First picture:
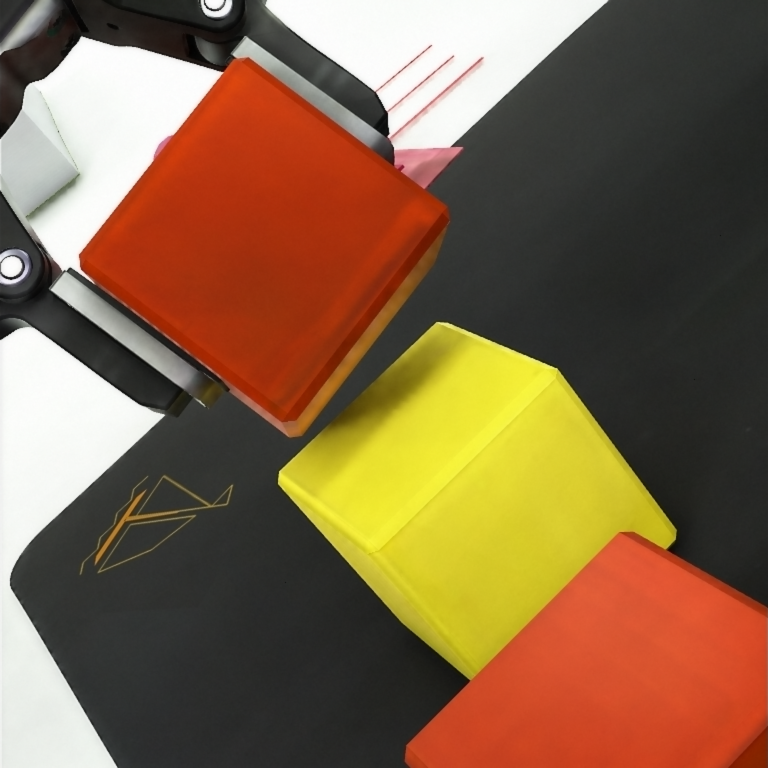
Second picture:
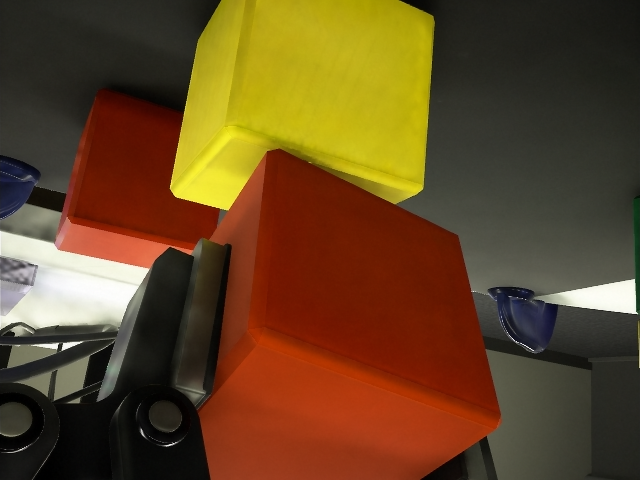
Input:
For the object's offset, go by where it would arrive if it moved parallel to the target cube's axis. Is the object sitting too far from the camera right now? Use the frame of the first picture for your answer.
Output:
Yes

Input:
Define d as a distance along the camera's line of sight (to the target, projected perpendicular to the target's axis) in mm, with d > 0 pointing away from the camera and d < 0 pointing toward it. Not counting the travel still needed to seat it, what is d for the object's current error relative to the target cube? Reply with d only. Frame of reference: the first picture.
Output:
7.1

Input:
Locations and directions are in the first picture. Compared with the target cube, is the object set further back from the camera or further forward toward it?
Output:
Further back

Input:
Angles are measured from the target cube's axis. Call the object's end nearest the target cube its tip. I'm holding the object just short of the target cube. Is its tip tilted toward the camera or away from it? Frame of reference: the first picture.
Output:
Toward the camera.

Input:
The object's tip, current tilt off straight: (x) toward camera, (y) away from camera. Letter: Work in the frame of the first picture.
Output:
x

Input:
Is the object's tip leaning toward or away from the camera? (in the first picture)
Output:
It's leaning toward the camera.

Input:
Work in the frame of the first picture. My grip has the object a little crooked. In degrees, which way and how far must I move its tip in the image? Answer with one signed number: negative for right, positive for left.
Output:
13.8°

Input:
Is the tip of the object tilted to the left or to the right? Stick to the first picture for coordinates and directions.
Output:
The tip is tilted to the right.

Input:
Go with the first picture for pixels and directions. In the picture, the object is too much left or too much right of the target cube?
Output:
Too much right

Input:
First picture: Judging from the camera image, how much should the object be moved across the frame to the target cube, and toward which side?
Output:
5.5 mm toward the left

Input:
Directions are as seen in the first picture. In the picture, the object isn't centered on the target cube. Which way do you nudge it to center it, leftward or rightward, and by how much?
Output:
Leftward, 5.5 mm
